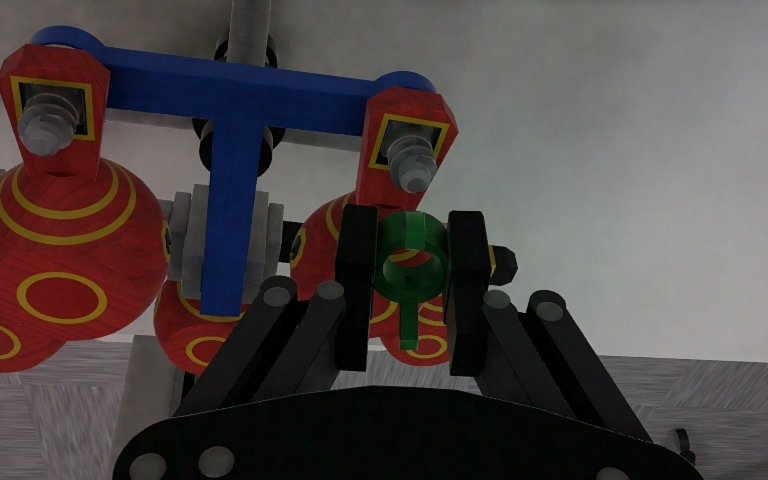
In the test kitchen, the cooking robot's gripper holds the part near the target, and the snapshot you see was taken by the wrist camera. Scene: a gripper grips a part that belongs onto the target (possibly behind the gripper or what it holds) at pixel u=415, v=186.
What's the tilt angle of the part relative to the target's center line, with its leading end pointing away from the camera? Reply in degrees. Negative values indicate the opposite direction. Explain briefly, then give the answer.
If it were straight, the part would be seen about 45° from end-on
It's seen about 36° from end-on
Its tail end leans 45 - 36 = 9° towards the camera, so its leading end points away from the camera
Answer: 9
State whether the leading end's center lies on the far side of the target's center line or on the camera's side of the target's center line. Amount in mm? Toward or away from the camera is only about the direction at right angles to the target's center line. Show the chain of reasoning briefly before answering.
Leading end at (409,242), target at (415,186)
Gap along the axis ≈ 10.7 mm
Pushed straight on, it lands at (405,210)
Its miss has a component of 22.1 px away from the camera
Scale that way ≈ 3.22 px/mm
Offset = 22.1 / 3.22 = 6.9 mm
Answer: 6.9 mm to the far side
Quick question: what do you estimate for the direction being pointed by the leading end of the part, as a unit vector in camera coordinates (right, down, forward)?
[0.00, -0.59, 0.81]
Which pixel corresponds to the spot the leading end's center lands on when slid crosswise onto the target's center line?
(420,218)
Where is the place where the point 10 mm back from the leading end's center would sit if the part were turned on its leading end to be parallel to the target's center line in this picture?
(413,275)
